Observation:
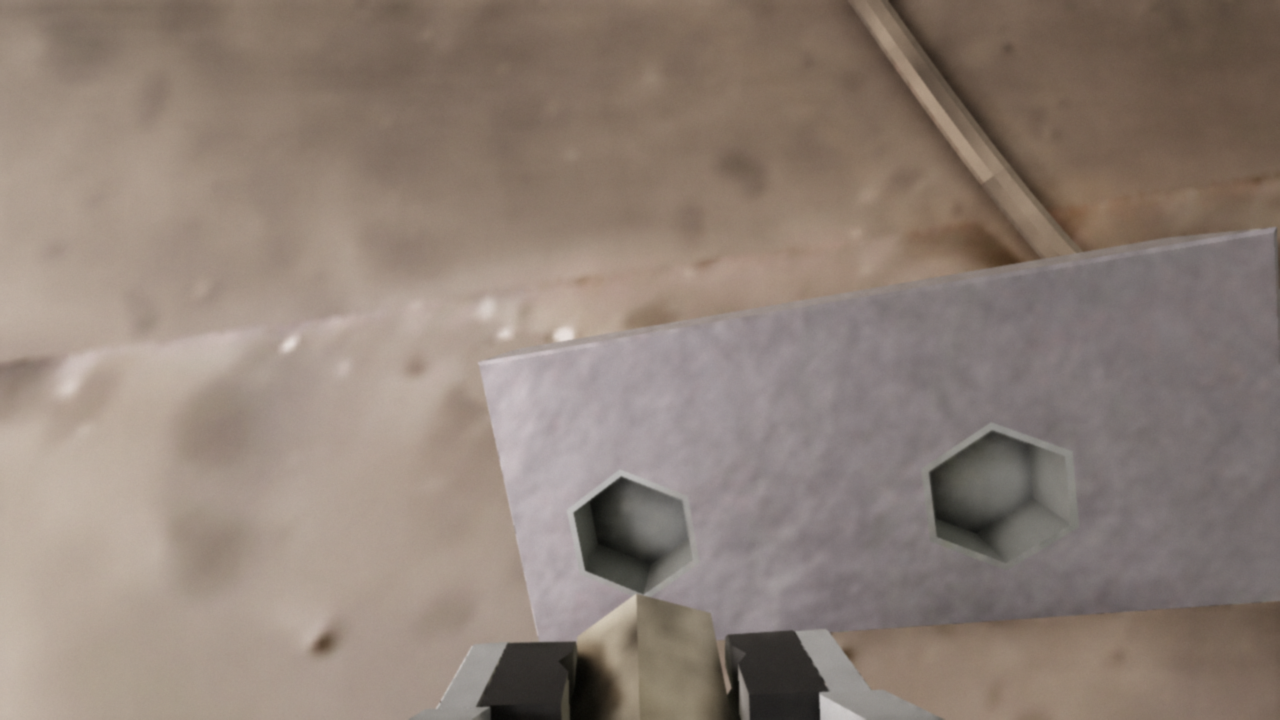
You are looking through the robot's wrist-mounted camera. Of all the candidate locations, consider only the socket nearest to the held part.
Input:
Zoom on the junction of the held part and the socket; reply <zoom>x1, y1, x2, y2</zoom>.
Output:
<zoom>510, 350, 880, 720</zoom>
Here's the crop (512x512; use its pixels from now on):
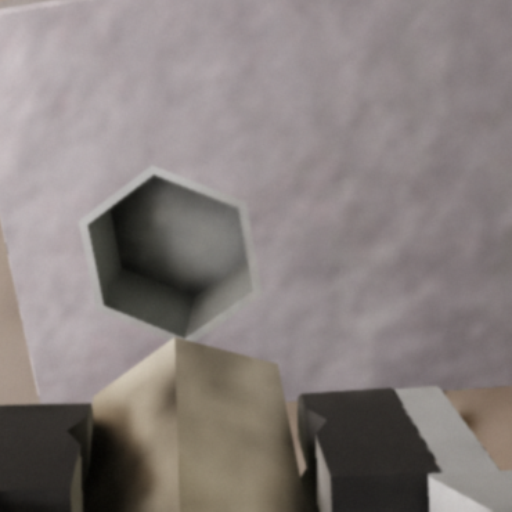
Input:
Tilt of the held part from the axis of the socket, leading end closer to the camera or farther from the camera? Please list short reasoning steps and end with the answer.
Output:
Leading end at (195, 421)
10 mm back along its center line: (199, 503)
If it were straight, that would be at (182, 488)
The difference has a component of 11.3 px farther from the camera
At about 8.75 px/mm, that's 11.3 / 8.75 = 1.3 mm
Its back end leans asin(1.3 / 10) = 7° that way, so its leading end points closer to the camera
So: Closer
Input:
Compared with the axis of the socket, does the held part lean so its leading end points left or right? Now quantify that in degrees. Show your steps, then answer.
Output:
Leading end at (195, 421)
10 mm back along its center line: (199, 503)
If it were straight, that would be at (182, 488)
The difference has a component of 21.0 px right
At about 10.13 px/mm, that's 21.0 / 10.13 = 2.1 mm
Its back end leans asin(2.1 / 10) = 12° that way, so its leading end points left
So: Left, 12°
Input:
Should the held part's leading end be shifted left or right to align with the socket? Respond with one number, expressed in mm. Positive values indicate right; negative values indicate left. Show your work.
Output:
Leading end at (195, 421), socket at (169, 257)
Gap along the axis ≈ 36.5 mm
Pushed straight in, it lands at (223, 268)
Its miss has a component of 55.5 px right
Scale that way ≈ 6.24 px/mm
Offset = 55.5 / 6.24 = 8.9 mm
So: -8.9
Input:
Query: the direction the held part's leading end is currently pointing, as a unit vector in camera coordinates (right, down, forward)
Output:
[-0.03, -0.31, 0.95]
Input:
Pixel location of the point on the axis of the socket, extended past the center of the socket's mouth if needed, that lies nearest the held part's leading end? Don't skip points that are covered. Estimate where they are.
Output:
(118, 403)
